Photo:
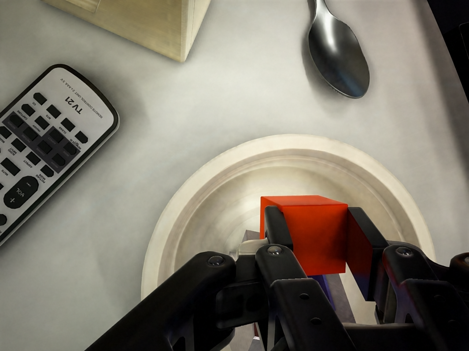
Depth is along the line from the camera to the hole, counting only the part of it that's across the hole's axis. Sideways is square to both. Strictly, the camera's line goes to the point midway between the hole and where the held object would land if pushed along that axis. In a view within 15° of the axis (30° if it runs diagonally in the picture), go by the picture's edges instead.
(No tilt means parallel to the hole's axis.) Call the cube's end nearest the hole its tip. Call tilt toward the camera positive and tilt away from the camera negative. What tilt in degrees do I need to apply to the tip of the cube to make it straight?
-18°
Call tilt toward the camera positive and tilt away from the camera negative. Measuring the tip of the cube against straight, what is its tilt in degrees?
+18°
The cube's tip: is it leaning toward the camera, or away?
toward
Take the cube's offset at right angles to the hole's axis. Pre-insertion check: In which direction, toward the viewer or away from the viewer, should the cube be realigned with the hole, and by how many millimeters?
Away from the viewer, 7.7 mm
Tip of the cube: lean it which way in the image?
Left
